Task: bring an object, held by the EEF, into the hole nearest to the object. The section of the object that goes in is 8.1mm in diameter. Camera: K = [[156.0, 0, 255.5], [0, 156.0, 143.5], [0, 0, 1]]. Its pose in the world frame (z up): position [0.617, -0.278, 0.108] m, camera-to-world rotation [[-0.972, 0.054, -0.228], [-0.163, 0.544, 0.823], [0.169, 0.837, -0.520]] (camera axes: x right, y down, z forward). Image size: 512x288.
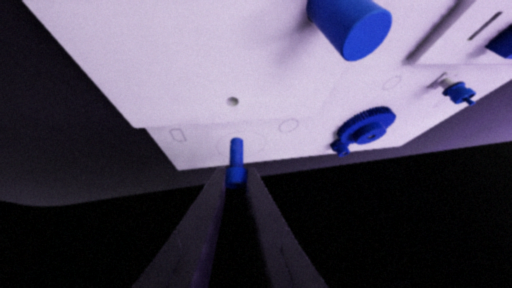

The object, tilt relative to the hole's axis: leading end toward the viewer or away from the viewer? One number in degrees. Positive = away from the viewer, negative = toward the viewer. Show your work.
If it were straight, the object would be seen about 57° from end-on
It's seen about 56° from end-on
Its back end leans 57 - 56 = 1° toward the viewer, so its leading end points away from the viewer
Answer: +1

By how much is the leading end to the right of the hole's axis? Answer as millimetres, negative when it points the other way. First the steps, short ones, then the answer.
Leading end at [236, 141], hole at [232, 102]
Gap along the axis ≈ 32.8 mm
Pushed straight in, it lands at [232, 104]
Its miss has a component of 0.4 px to the left
Scale that way ≈ 1.38 px/mm
Offset = 0.4 / 1.38 = 0.3 mm
Answer: -0.3

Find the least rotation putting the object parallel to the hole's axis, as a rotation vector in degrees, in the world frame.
[0, -7, 0]

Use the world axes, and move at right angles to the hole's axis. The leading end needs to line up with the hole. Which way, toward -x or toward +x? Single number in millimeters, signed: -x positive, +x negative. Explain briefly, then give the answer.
Move to the right ≈ 0.3 mm, along [-0.99, -0.13, 0.00]
Move away from the viewer ≈ -2.2 mm, along [-0.13, 0.99, 0.00]
x: 0.3 × -0.99 + -2.2 × -0.13 = 0.0 mm
Answer: 0.0

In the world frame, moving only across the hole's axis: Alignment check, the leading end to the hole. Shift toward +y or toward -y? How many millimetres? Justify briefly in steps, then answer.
Move to the right ≈ 0.3 mm, along [-0.99, -0.13, 0.00]
Move away from the viewer ≈ -2.2 mm, along [-0.13, 0.99, 0.00]
y: 0.3 × -0.13 + -2.2 × 0.99 = -2.2 mm
Answer: -y, 2.2 mm

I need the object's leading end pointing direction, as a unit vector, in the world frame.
[-0.12, 0.00, -0.99]

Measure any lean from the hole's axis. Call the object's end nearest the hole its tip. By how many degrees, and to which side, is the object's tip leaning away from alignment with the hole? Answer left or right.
7 degrees, right

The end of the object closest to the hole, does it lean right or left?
It leans right.
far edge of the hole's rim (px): [232, 106]
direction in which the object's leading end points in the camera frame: [-0.05, -0.84, 0.55]
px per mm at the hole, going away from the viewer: 1.1
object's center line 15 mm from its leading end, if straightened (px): [239, 162]
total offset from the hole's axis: 2.2 mm
